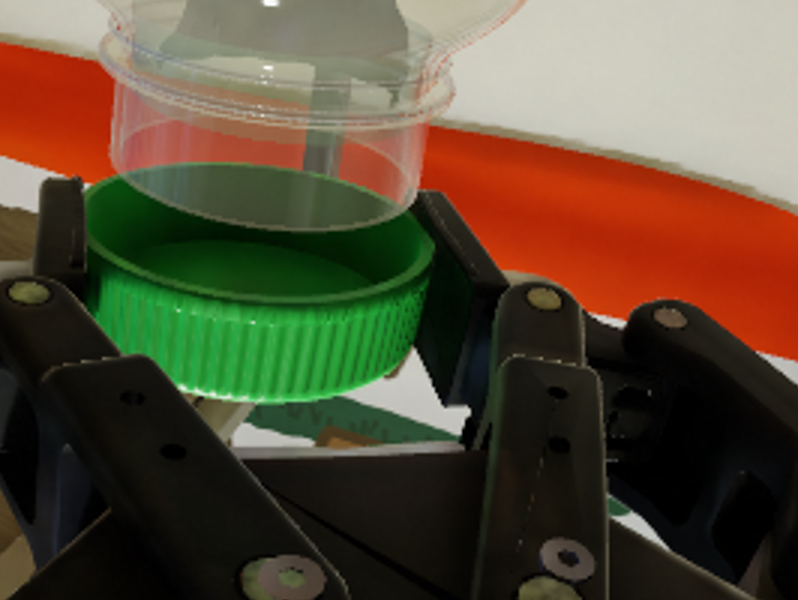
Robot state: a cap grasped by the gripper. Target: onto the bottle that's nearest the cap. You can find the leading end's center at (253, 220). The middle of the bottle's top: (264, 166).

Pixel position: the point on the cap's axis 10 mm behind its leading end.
(247, 277)
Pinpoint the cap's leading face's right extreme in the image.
(435, 239)
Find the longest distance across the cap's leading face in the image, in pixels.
368 px
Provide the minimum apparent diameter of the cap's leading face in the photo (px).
138 px
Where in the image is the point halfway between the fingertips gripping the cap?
(236, 222)
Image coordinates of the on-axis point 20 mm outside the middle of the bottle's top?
(248, 275)
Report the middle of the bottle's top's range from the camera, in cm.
16.0 cm
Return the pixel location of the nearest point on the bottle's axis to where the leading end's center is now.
(257, 211)
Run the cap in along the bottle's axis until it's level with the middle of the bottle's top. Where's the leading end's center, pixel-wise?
(259, 174)
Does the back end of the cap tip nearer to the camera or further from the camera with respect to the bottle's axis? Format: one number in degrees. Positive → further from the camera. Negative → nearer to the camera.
-2.9
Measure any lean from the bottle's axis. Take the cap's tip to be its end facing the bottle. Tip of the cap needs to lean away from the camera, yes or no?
No
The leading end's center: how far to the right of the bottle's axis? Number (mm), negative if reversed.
0
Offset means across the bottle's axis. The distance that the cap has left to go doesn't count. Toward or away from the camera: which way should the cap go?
Away from the camera
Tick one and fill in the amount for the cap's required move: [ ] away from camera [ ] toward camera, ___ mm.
Away from camera, 4 mm
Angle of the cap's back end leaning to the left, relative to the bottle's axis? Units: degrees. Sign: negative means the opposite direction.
-1.4
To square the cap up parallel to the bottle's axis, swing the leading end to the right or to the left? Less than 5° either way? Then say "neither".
neither
